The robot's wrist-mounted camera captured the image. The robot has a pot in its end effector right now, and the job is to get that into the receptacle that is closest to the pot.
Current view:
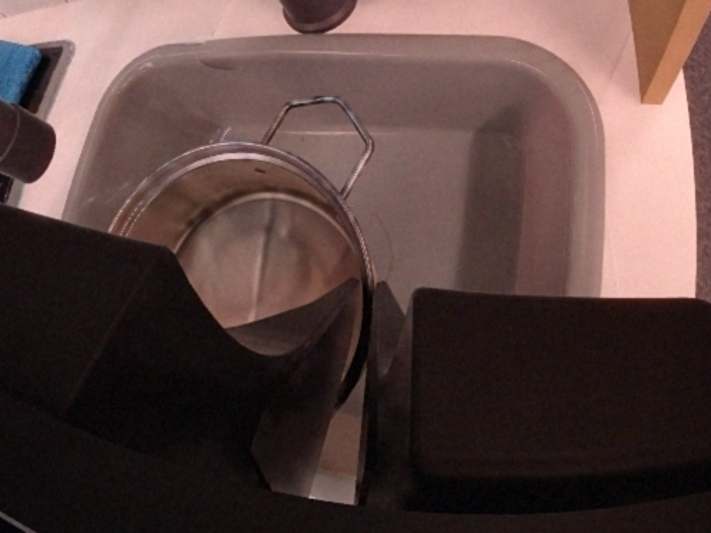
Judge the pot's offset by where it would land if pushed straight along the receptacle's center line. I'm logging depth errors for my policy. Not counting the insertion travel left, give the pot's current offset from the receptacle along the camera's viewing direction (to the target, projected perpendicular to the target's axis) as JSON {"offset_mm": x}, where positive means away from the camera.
{"offset_mm": -12.9}
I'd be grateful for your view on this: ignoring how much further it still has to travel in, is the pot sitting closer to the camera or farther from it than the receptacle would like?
closer
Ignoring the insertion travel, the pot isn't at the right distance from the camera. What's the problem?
It's too close to the camera.
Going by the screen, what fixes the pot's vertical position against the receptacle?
Bring it higher
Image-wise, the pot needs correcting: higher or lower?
Higher
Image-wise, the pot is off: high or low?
Low
